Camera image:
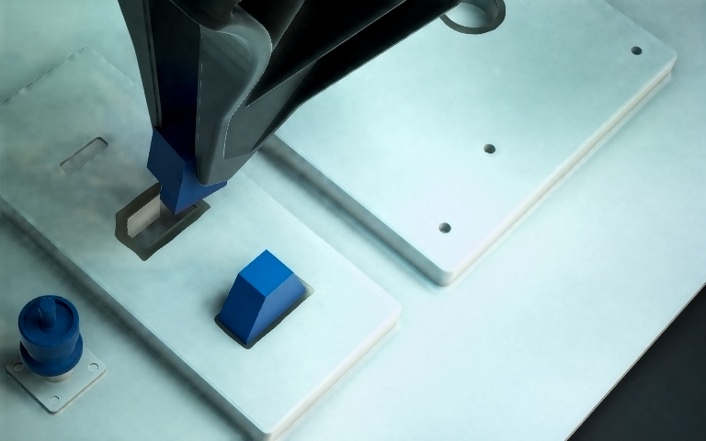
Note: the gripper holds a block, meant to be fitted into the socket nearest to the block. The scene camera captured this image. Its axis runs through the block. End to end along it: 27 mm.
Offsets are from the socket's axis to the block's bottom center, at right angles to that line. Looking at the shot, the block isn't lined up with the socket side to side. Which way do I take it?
Left
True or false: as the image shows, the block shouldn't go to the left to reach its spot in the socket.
False
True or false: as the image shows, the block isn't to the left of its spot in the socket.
True
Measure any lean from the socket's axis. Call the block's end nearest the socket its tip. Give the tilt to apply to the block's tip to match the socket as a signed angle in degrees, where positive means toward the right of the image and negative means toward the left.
+6°
